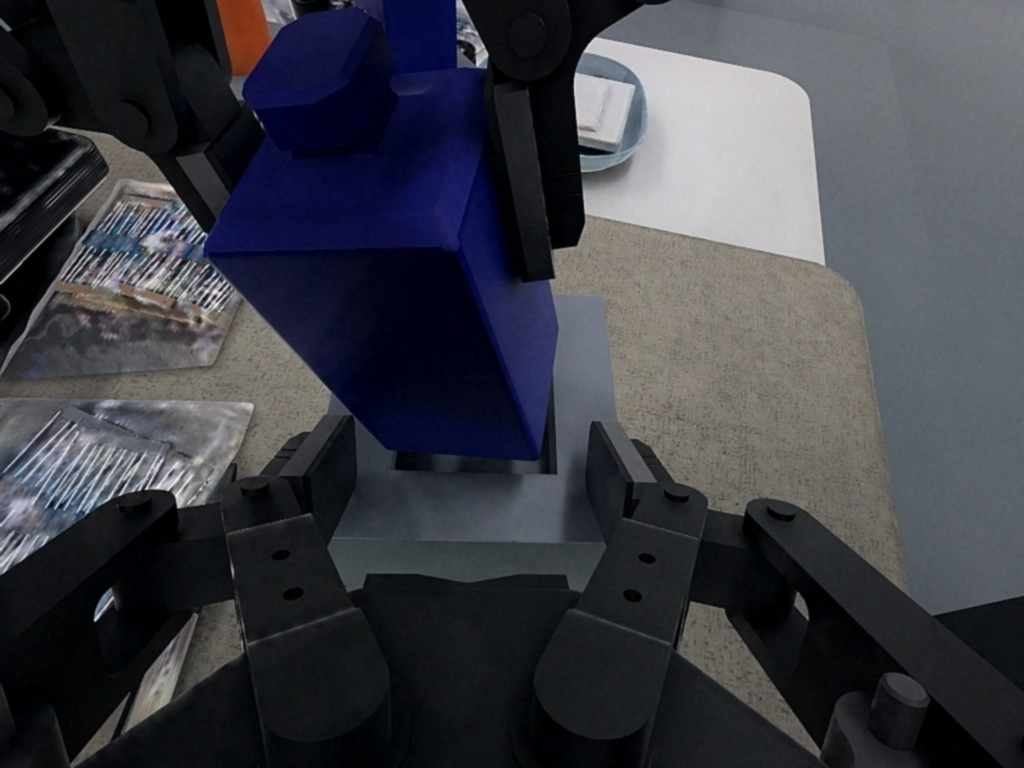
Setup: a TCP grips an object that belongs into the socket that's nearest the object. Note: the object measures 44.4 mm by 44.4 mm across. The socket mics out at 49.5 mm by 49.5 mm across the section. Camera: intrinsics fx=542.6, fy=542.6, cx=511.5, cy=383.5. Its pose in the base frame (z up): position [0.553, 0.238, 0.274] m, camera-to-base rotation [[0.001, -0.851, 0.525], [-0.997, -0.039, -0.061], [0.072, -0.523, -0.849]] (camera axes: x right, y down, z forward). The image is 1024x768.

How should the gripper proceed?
Swing the object's top 15.3° right, pivoting on its bottom. Turn it 9.4° counterclockwise, as seen from its top. Move the object 2 mm away from the camera. Then push it straight in.
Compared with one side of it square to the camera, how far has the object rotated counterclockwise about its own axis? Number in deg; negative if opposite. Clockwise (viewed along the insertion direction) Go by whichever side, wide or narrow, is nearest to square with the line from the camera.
-33.6
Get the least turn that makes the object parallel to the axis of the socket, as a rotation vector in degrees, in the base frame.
[15, 0, 0]
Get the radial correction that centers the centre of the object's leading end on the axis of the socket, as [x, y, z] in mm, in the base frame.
[2.5, -0.1, 0.0]
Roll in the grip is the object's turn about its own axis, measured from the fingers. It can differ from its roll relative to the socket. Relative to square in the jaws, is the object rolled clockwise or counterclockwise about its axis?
clockwise
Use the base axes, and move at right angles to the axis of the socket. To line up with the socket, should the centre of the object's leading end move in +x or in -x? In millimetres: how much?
2 mm +x
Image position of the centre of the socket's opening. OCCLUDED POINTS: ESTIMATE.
[475, 398]
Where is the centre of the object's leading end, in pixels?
[475, 386]
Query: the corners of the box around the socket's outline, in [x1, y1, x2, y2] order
[384, 330, 558, 475]
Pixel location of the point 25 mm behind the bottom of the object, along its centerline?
[450, 336]
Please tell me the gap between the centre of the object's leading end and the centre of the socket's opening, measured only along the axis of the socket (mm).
11
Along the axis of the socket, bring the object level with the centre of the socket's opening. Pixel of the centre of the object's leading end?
[474, 405]
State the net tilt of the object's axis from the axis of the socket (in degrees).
15.3
